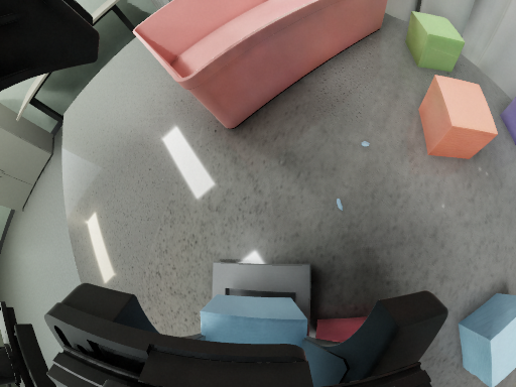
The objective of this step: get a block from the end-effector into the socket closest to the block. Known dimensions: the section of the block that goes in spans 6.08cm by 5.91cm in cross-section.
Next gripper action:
Swing the block's rear end 16° left, pivoting on its leading end. Then guide it straight in.
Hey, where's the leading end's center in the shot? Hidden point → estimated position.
[252, 329]
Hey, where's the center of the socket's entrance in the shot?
[258, 324]
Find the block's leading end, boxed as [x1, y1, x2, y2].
[215, 294, 291, 360]
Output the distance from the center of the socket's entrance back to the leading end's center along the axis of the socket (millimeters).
19.3
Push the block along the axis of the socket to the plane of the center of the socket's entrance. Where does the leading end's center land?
[258, 323]
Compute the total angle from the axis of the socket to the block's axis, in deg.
16
